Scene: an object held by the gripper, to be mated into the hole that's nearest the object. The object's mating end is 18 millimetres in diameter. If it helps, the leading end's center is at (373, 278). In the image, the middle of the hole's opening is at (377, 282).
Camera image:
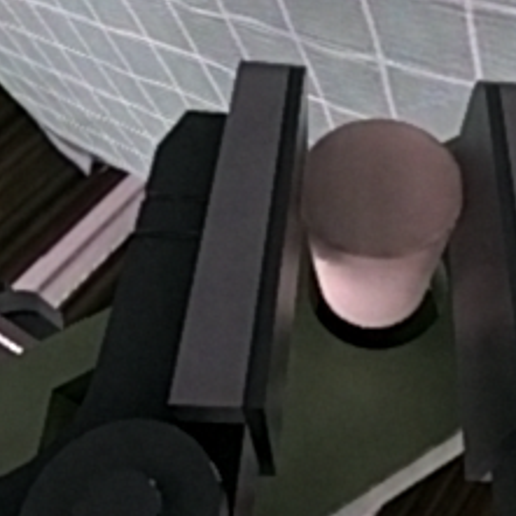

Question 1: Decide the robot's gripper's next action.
Shift the object 2 mm farther from the camera. Then push it straight in.
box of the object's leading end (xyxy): [320, 232, 426, 328]
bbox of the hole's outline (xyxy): [307, 221, 447, 349]
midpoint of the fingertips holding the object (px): (385, 175)
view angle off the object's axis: 24°
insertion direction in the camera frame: [-0.03, 0.49, 0.87]
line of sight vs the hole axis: 24°
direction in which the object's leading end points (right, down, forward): [-0.06, 0.49, 0.87]
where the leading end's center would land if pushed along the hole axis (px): (374, 292)
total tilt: 2°
